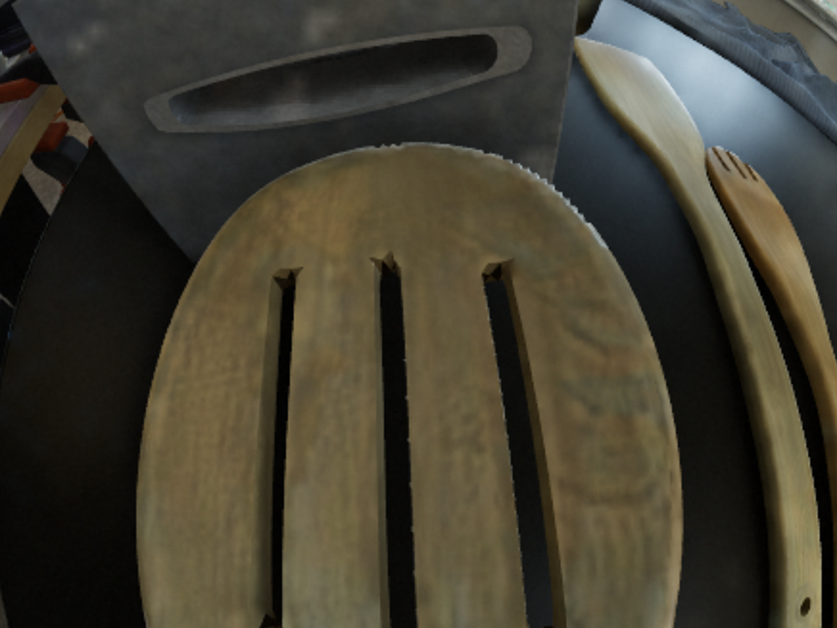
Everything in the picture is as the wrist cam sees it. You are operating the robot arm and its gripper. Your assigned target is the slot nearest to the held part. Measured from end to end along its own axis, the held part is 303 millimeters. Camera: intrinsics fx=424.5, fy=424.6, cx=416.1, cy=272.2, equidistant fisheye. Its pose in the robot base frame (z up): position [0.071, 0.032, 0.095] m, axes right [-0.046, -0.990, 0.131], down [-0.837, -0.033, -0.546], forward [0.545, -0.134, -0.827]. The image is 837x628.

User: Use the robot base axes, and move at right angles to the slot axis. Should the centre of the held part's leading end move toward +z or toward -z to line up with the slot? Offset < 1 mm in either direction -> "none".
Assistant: +z
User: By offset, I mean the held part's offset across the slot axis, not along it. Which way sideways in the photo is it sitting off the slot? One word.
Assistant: right
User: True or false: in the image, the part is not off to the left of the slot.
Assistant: True
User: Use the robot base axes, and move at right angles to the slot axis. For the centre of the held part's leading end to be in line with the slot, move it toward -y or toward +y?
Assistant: +y
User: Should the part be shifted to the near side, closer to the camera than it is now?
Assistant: Yes
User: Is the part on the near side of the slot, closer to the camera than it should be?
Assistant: No
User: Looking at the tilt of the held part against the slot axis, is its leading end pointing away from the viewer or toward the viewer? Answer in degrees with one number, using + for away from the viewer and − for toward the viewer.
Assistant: 1.4
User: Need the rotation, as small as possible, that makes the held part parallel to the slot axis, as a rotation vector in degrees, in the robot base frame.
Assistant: [0, -2, 1]
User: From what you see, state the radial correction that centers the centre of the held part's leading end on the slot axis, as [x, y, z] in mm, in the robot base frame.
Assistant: [0.1, 11.5, 6.3]
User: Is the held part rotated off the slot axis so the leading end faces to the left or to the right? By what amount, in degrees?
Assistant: Right, 1.2 deg
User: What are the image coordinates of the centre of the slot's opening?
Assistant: [322, 87]
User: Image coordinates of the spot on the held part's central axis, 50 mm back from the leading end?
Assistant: [378, 479]
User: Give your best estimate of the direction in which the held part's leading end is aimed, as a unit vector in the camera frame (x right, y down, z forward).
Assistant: [-0.02, -0.82, 0.57]
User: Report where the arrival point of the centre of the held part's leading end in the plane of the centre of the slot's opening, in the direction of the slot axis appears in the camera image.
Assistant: [386, 119]
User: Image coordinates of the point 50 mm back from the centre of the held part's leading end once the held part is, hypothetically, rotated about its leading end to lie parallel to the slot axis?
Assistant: [386, 481]
